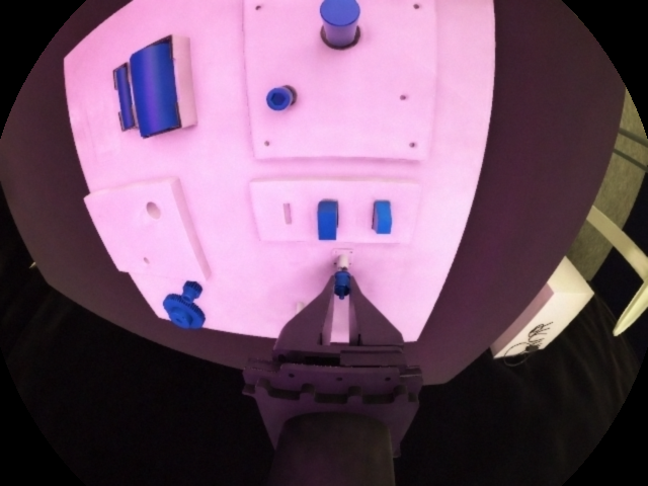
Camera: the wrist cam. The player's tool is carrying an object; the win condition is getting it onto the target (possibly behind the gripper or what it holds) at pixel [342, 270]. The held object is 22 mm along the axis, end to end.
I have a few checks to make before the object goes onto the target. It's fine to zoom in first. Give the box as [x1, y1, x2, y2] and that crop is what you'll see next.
[280, 240, 390, 350]
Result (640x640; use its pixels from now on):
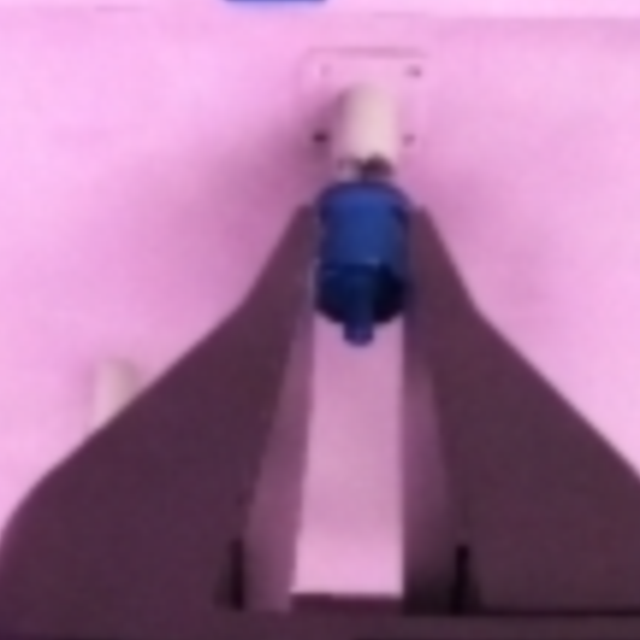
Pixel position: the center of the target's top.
[364, 176]
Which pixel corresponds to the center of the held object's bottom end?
[362, 214]
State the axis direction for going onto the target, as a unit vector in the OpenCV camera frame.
[0.07, -0.59, 0.81]
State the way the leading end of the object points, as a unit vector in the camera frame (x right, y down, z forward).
[0.08, -0.59, 0.80]
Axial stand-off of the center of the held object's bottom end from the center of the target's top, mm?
3.1 mm
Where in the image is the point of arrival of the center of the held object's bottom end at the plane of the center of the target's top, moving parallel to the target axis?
[362, 198]
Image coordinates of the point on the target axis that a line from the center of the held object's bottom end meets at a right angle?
[363, 192]
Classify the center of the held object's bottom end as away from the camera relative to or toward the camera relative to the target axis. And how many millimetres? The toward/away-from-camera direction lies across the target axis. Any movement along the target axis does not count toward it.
away, 4.0 mm
